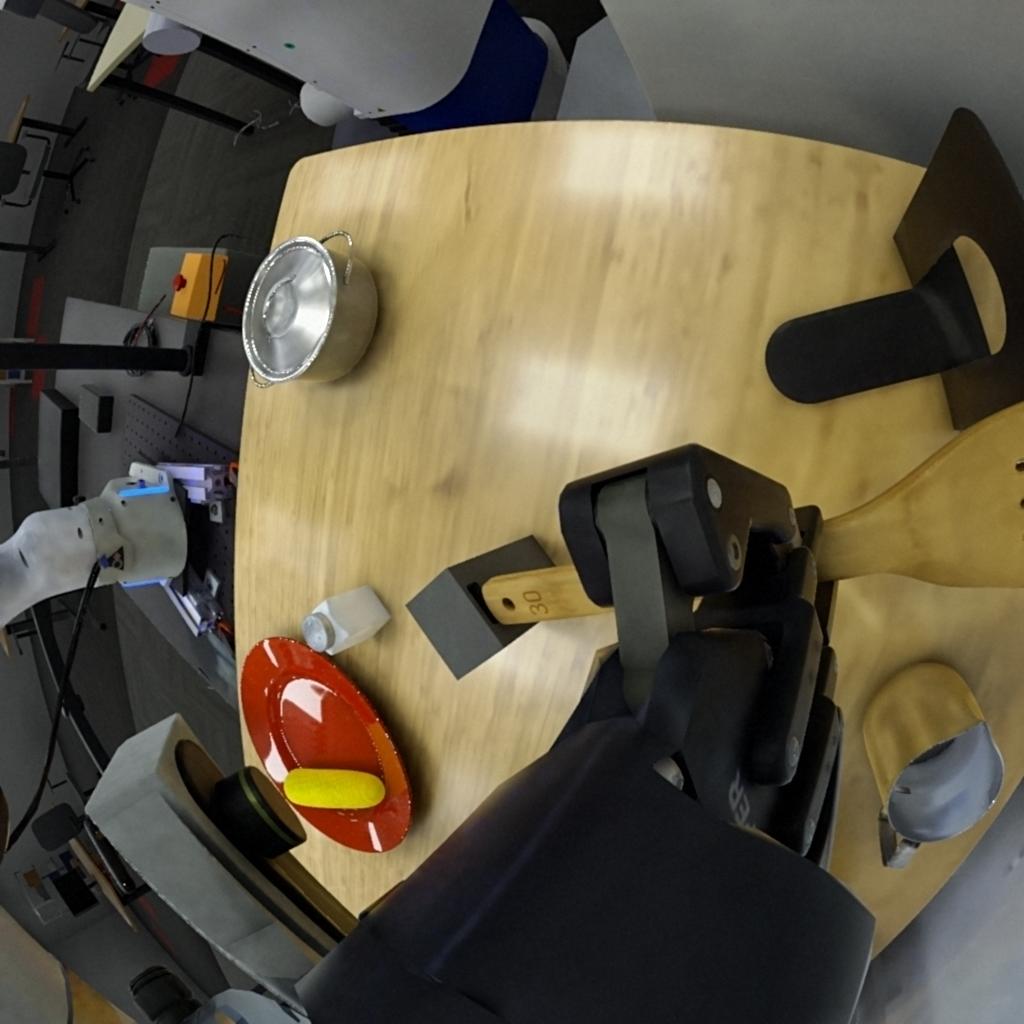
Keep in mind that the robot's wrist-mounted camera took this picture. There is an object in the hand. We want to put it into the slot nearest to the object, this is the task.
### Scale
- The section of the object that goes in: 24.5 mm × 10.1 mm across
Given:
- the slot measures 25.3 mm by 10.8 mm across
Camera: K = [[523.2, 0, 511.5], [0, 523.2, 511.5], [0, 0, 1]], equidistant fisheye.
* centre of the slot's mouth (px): x=484, y=602
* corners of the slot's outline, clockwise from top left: x=465, y=585, x=475, y=580, x=503, y=619, x=493, y=625
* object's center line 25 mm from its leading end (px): x=525, y=597
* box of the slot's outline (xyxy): [465, 580, 503, 625]
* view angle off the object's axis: 42°
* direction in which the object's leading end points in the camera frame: [-0.69, 0.21, 0.69]
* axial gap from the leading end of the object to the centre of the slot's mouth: 4 mm
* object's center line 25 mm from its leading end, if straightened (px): x=524, y=575
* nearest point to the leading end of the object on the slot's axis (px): x=489, y=599
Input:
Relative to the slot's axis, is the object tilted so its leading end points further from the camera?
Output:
yes
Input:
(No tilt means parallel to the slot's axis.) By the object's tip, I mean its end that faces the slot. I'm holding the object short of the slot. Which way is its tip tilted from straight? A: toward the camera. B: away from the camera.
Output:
B
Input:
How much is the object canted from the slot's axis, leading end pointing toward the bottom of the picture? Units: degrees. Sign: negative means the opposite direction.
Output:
-20
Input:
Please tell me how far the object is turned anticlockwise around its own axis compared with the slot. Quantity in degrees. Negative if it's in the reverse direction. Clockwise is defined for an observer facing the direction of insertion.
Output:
+11
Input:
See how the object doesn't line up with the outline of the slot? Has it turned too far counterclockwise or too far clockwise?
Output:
counterclockwise
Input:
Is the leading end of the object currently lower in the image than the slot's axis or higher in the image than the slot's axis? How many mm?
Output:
2 mm lower
